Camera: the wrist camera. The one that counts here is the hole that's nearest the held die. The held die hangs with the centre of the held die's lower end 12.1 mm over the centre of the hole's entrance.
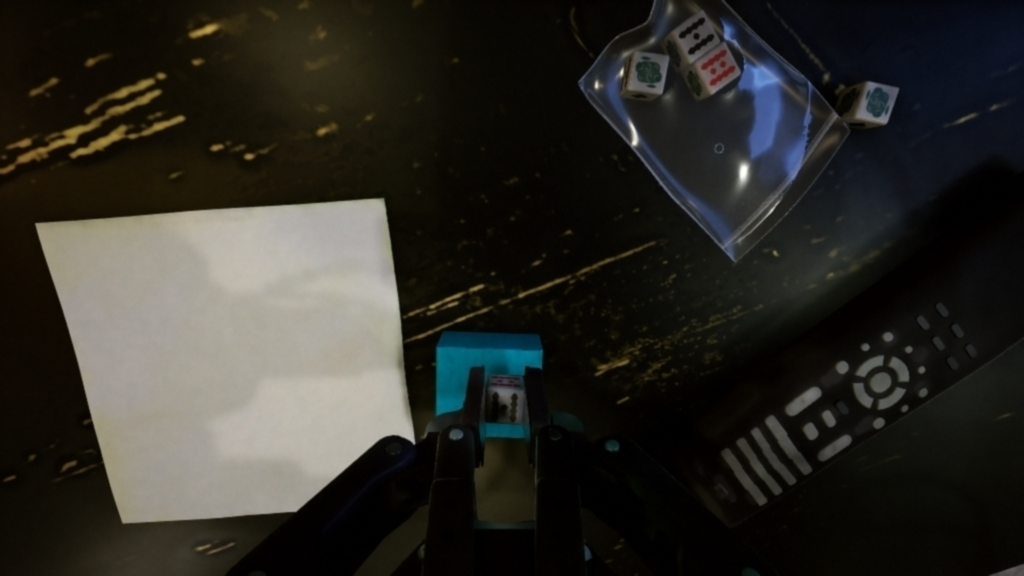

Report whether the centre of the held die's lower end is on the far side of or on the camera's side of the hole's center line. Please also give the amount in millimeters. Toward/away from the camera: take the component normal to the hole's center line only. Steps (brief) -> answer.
Leading end at (504, 391), hole at (509, 392)
Gap along the axis ≈ 12.1 mm
Pushed straight in, it lands at (504, 380)
Its miss has a component of 12.8 px towards the camera
Scale that way ≈ 1.98 px/mm
Offset = 12.8 / 1.98 = 6.5 mm
Final answer: Camera's side, 6.5 mm
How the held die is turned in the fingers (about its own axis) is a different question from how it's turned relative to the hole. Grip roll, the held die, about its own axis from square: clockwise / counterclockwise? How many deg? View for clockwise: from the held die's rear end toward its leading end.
Clockwise, 3°
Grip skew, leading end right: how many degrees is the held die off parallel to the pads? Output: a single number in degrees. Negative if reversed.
0
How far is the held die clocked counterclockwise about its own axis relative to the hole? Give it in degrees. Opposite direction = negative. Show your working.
Across its leading end, its midline runs from (486, 389) to (522, 392)
Matched to the hole, that would run from (486, 390) to (522, 391)
So it's rolled about 2° clockwise
Final answer: -2
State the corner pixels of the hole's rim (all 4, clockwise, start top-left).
(491, 374), (529, 375), (527, 410), (490, 409)
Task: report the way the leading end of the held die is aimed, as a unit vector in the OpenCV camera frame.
[-0.01, -0.20, 0.98]
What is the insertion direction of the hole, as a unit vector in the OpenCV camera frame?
[-0.02, -0.20, 0.98]
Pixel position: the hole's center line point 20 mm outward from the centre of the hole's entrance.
(510, 412)
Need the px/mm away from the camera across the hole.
2.0
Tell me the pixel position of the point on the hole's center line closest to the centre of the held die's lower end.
(510, 404)
